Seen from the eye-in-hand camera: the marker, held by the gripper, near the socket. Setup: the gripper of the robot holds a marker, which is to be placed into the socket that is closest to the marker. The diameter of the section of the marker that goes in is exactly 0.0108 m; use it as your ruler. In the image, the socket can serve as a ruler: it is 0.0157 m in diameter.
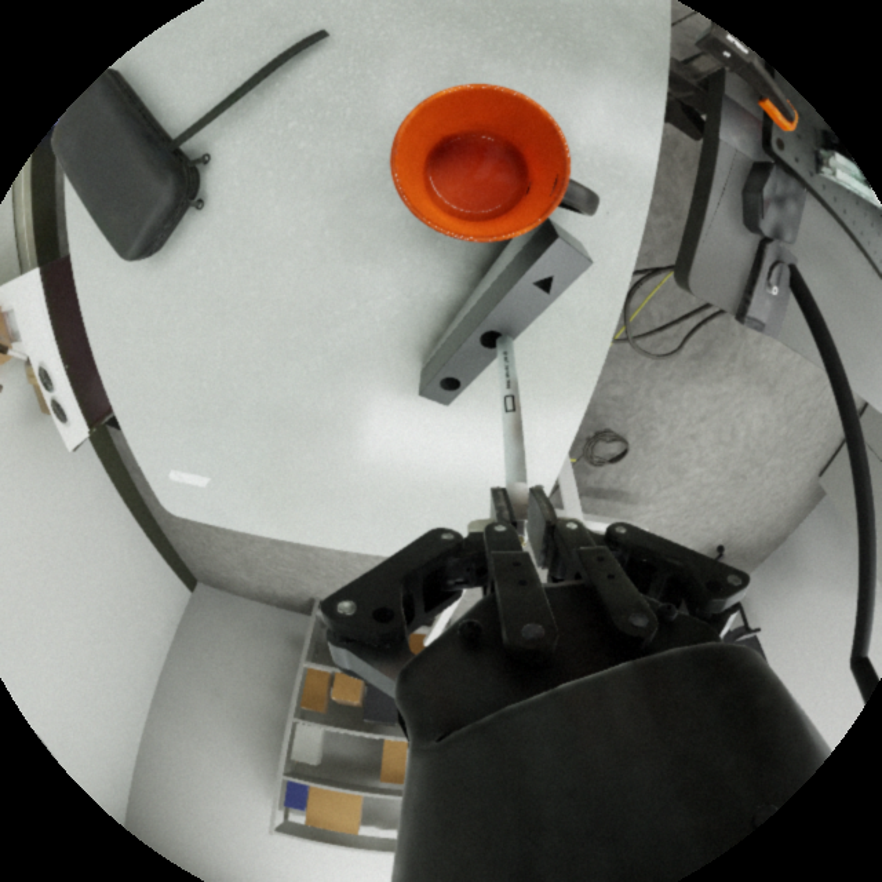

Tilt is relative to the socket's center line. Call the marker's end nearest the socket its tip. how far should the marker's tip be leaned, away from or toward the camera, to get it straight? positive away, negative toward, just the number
+2.1°

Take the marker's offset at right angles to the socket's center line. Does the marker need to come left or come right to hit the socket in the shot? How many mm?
Left, 8.1 mm

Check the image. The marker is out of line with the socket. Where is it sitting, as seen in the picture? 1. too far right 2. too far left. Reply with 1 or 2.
1

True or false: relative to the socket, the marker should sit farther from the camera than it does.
True

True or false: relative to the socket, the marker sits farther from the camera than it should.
False
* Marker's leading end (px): (504, 340)
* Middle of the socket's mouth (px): (491, 339)
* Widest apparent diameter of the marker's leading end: 17 px
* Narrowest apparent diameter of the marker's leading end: 12 px
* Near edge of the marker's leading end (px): (503, 334)
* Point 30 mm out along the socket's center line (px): (494, 373)
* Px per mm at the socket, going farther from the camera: 1.1
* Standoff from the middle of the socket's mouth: 4.9 mm
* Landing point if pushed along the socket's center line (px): (503, 335)
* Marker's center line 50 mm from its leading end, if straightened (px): (511, 401)
